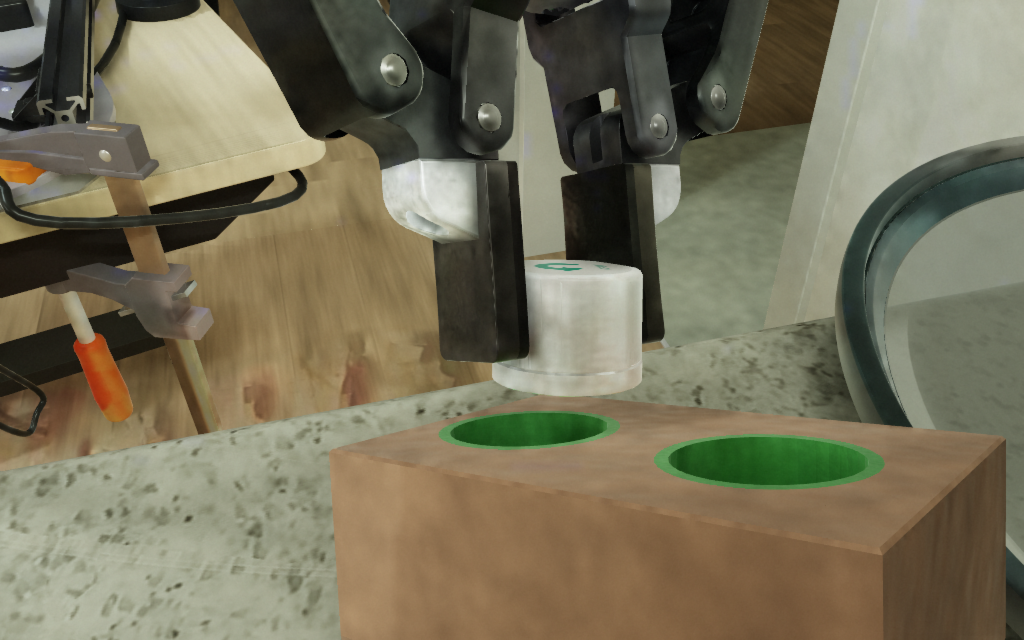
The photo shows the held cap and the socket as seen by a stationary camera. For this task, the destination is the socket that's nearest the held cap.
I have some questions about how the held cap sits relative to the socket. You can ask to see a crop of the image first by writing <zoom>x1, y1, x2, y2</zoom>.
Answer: <zoom>420, 190, 800, 570</zoom>
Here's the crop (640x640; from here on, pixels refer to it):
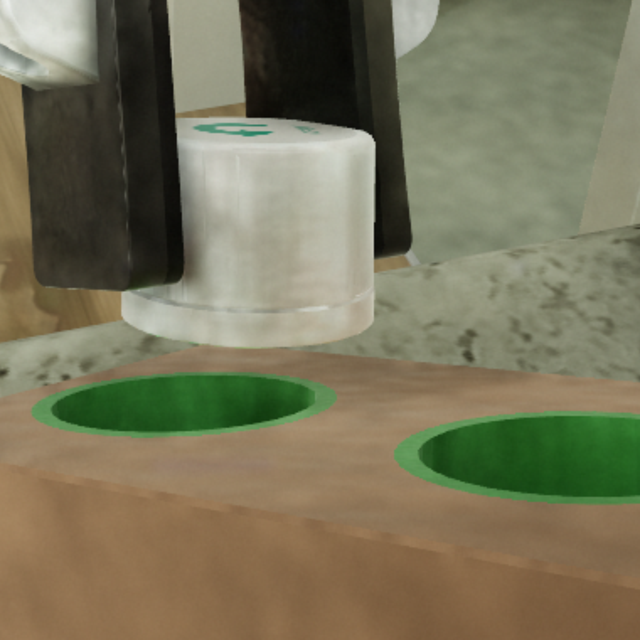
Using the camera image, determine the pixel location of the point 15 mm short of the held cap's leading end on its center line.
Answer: [250, 195]
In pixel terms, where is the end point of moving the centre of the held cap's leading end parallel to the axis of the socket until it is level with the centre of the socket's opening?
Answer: [250, 392]
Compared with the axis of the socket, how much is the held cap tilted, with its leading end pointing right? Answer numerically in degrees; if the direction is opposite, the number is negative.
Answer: -4
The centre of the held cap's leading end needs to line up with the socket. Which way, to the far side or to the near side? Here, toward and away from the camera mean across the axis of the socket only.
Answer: Near side
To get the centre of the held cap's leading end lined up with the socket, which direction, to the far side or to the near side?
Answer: Near side
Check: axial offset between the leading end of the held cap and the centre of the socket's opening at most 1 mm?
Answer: No
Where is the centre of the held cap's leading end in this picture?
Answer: [247, 315]
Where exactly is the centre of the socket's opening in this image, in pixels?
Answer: [184, 401]
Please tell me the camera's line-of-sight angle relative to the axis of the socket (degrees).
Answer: 78
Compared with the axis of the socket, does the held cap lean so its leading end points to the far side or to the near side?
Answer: Far side
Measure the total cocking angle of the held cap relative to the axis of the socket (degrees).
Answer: 7
